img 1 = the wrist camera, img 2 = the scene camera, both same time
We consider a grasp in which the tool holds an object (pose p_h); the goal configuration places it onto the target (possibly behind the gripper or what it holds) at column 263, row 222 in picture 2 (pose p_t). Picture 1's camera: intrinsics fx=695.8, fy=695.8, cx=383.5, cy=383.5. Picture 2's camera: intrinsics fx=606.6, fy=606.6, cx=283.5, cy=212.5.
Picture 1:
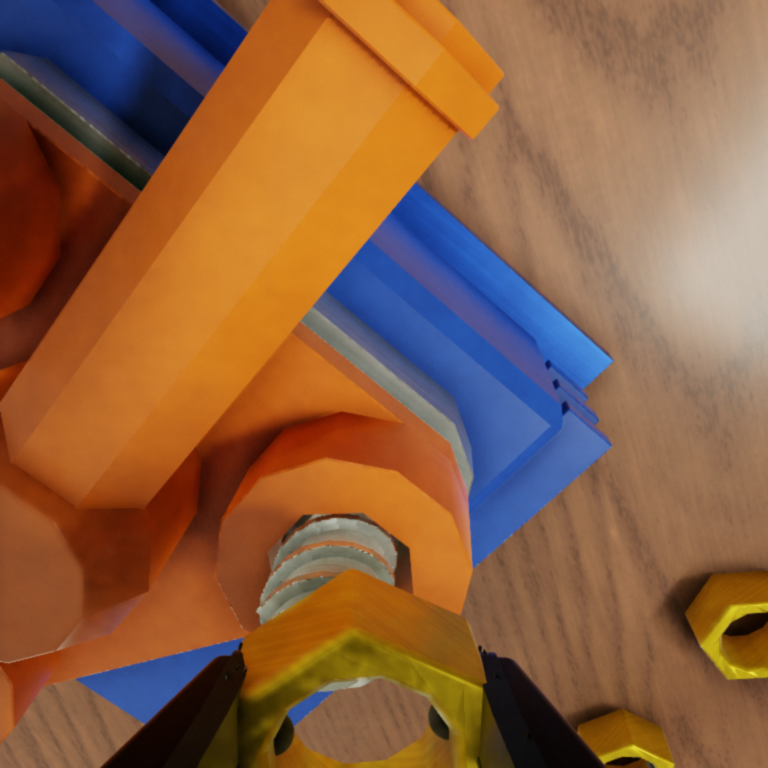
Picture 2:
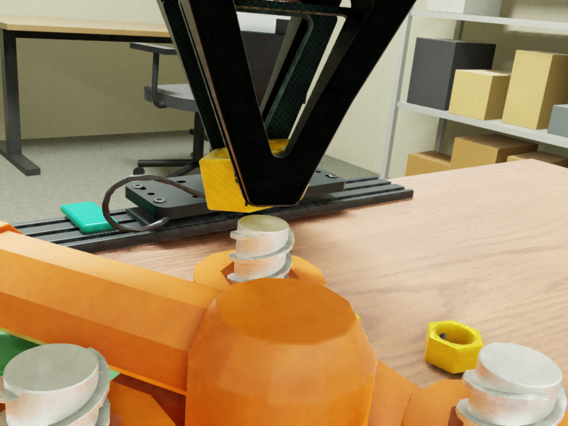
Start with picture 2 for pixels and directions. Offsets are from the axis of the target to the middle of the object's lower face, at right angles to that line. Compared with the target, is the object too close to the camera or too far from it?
Too far
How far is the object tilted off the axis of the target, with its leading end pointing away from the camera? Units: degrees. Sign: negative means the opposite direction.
-4
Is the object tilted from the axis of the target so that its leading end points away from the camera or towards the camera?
towards
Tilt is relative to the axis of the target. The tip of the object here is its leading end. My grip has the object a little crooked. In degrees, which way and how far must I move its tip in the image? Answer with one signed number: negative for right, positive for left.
14°
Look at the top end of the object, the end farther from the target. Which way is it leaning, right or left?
Left
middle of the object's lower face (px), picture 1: (360, 686)
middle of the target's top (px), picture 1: (317, 650)
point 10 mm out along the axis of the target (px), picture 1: (304, 706)
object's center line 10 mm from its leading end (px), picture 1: (361, 736)
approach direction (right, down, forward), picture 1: [0.08, -0.37, 0.93]
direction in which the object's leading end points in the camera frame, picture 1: [-0.05, -0.17, 0.98]
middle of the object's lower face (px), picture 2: (259, 198)
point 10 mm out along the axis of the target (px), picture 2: (266, 192)
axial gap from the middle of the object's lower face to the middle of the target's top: 6 mm
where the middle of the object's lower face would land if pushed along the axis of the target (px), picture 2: (258, 215)
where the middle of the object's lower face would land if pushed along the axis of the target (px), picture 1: (364, 654)
